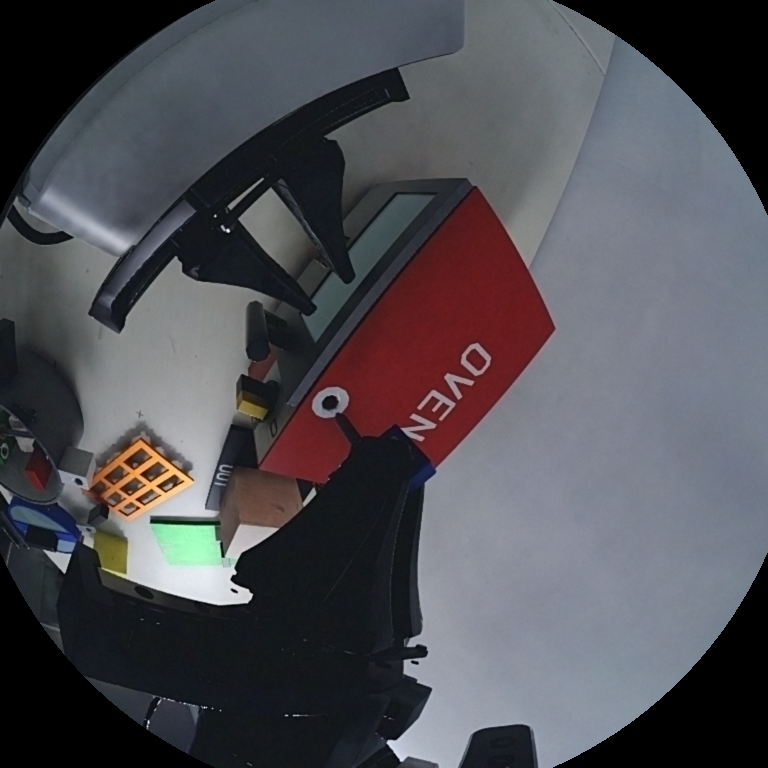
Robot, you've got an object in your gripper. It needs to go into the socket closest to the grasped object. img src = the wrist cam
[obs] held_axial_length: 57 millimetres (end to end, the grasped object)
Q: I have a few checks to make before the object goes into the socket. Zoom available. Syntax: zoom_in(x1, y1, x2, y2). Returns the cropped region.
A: zoom_in(290, 370, 390, 470)
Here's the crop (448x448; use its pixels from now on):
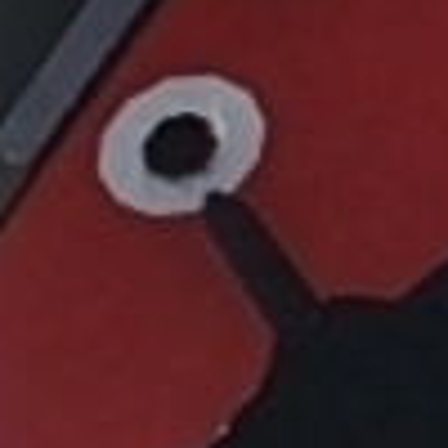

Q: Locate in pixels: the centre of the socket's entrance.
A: (182, 147)

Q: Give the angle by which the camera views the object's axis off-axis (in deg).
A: 42°

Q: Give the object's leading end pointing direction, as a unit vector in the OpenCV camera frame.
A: [-0.50, -0.47, 0.73]

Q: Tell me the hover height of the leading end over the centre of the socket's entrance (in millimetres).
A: 10 mm

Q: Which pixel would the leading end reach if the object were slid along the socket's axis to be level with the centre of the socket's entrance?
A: (186, 142)

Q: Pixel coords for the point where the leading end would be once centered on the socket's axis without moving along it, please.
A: (207, 202)

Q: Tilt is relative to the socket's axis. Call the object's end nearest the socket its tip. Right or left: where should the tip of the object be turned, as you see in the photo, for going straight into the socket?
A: right
